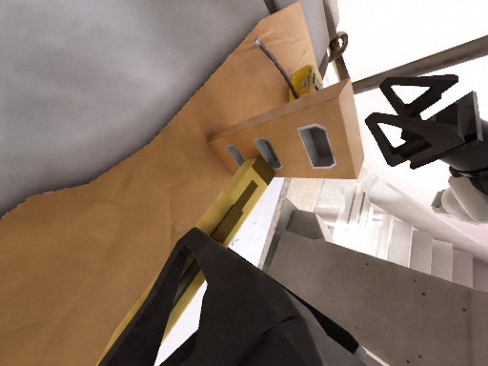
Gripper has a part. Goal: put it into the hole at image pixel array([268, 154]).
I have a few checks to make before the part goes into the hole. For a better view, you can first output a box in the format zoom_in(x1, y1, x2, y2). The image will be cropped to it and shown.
zoom_in(120, 100, 290, 270)
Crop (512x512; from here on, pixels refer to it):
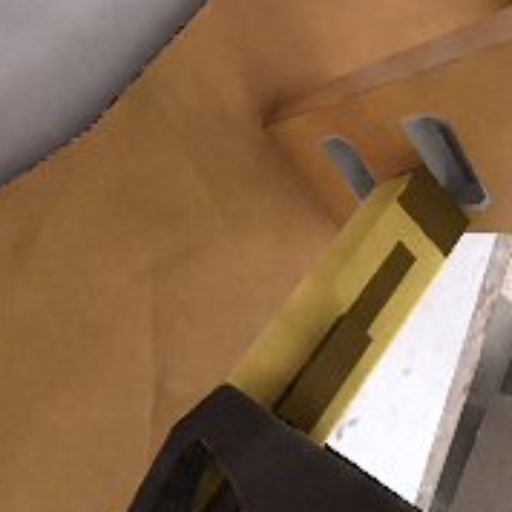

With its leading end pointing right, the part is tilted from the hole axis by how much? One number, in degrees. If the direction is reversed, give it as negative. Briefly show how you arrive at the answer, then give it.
Leading end at (434, 197)
50 mm back along its center line: (333, 336)
If it were straight, that would be at (330, 334)
The difference has a component of 3.7 px right
At about 4.13 px/mm, that's 3.7 / 4.13 = 0.9 mm
Its rear end leans asin(0.9 / 50) = 1° that way, so its leading end points left
Final answer: -1

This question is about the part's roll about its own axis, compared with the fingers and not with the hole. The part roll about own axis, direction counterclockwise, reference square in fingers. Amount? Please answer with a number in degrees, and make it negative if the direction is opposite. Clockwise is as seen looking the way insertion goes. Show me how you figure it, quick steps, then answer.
Across its leading end, its midline runs from (410, 169) to (456, 224)
Square in the fingers, that would run from (415, 168) to (451, 225)
So it's rolled about 10° counterclockwise
Final answer: 10

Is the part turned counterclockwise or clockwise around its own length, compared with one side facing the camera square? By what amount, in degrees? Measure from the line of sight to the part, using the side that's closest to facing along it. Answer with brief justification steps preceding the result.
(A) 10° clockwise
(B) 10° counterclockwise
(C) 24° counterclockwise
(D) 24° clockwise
Across its leading end, its midline runs from (410, 169) to (456, 224)
Square to the camera, that would run from (403, 175) to (465, 219)
So it's rolled about 24° clockwise
Final answer: D

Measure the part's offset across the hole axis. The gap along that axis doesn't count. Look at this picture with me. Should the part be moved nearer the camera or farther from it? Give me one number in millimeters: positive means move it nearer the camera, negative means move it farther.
+13.9 mm

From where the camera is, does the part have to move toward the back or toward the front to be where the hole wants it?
front

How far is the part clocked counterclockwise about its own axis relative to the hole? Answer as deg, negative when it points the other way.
11

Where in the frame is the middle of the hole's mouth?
(447, 164)

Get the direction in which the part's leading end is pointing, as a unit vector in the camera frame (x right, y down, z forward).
[0.54, -0.72, 0.43]

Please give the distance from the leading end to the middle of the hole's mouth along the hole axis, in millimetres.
1.2

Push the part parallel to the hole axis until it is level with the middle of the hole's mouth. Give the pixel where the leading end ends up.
(436, 195)

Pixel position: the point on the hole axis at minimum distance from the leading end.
(444, 167)

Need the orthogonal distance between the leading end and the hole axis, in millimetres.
14.2
